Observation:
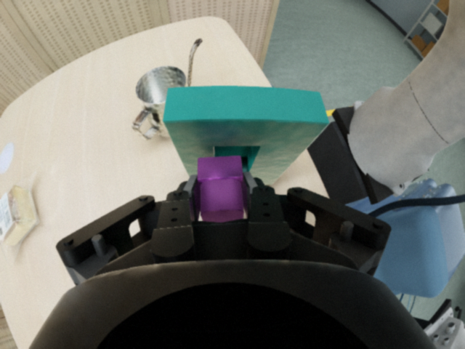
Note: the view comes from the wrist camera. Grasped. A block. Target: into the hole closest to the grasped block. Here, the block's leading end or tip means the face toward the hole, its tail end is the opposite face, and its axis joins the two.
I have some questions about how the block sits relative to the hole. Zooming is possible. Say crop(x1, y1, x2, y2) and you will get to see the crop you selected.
crop(140, 110, 290, 260)
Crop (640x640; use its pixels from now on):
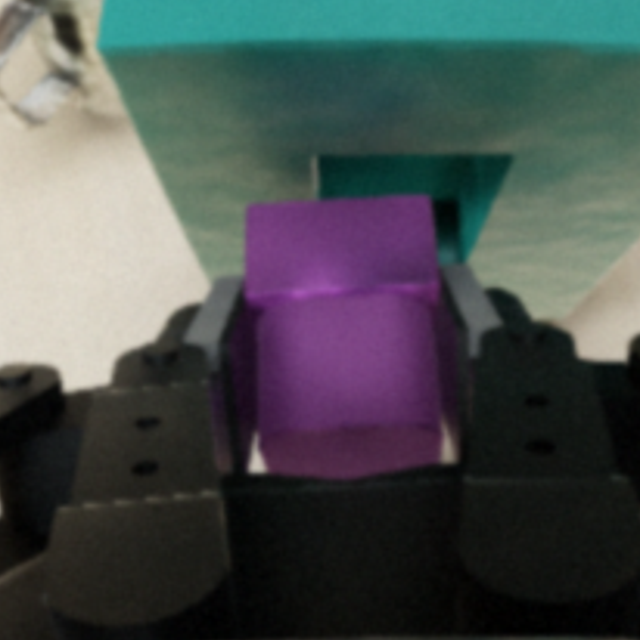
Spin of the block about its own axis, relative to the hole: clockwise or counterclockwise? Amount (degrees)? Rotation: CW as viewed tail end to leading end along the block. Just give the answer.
Counterclockwise, 2°
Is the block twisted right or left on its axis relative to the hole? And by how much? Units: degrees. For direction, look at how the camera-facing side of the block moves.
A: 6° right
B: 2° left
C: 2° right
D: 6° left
B
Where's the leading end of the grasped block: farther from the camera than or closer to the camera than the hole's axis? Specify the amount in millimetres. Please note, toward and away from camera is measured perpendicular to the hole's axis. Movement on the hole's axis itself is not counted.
Closer, 8.3 mm
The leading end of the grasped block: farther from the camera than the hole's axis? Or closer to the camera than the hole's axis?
Closer
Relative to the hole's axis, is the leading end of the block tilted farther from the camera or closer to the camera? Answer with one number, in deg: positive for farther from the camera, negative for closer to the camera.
14
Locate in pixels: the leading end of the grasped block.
[344, 295]
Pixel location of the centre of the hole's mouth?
[401, 223]
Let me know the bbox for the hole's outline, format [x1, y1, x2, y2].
[312, 154, 515, 274]
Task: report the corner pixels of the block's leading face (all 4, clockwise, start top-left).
[245, 203], [430, 193], [416, 361], [282, 368]
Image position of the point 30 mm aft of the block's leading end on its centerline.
[352, 439]
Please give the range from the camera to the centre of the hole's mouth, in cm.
18.0 cm
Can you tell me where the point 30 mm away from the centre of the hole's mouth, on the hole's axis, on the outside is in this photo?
[407, 364]
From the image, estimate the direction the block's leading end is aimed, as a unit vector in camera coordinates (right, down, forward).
[-0.07, -0.85, 0.52]
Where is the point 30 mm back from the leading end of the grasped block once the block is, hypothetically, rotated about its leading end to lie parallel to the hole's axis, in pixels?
[348, 449]
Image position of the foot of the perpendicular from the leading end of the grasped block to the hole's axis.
[405, 304]
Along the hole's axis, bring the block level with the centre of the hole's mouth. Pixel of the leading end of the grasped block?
[342, 211]
